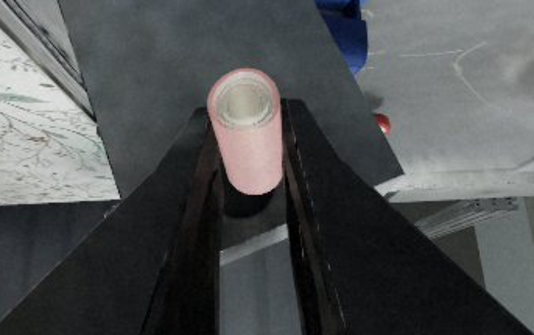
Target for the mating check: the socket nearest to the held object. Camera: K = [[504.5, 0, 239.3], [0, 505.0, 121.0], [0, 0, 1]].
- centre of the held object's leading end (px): (255, 167)
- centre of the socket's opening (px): (240, 184)
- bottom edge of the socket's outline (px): (240, 218)
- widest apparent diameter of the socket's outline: 68 px
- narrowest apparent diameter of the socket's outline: 66 px
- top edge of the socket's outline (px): (240, 151)
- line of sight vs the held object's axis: 24°
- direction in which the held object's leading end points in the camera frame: [0.09, 0.48, 0.87]
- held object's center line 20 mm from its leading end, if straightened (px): (250, 146)
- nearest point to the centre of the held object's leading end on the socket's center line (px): (238, 179)
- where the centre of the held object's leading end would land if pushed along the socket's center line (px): (256, 173)

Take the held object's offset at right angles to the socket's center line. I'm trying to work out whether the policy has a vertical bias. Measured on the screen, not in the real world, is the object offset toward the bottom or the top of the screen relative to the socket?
Top

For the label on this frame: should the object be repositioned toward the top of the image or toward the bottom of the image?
Bottom

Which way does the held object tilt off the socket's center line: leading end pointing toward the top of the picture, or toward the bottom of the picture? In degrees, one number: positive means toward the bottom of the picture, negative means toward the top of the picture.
10

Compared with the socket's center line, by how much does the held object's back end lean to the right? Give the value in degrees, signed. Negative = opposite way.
-1

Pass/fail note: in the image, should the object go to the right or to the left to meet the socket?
To the left

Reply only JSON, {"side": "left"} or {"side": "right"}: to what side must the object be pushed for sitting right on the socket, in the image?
{"side": "left"}
